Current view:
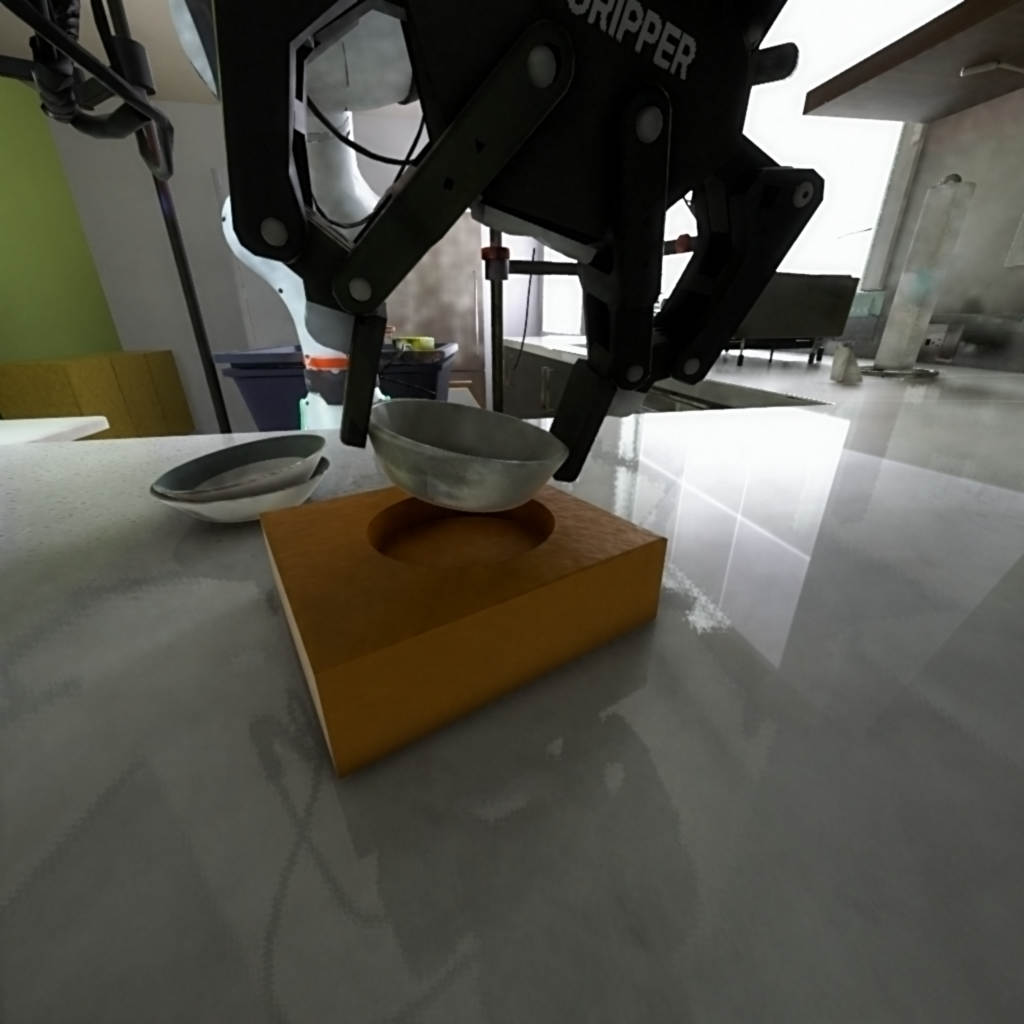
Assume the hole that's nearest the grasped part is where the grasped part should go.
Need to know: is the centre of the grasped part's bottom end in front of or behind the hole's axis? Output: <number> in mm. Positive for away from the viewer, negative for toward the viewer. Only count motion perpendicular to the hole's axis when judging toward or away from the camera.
-0.4
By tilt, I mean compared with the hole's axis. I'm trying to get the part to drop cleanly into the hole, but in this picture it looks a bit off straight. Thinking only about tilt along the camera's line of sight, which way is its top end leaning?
Toward the camera
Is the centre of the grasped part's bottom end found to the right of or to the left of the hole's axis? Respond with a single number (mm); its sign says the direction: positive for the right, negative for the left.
-0.9
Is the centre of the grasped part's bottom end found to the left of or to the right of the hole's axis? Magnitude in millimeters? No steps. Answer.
Left, 0.9 mm
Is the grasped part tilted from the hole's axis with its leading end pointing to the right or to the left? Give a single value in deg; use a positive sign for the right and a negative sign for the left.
-13
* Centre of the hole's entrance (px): (462, 520)
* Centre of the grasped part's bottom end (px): (458, 487)
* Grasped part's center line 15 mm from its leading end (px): (465, 446)
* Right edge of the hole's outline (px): (553, 515)
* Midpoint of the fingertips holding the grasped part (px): (458, 469)
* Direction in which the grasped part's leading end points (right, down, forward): [-0.22, 0.89, 0.39]
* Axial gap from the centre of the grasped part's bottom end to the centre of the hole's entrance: 13.3 mm
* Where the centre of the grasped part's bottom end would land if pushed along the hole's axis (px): (460, 521)
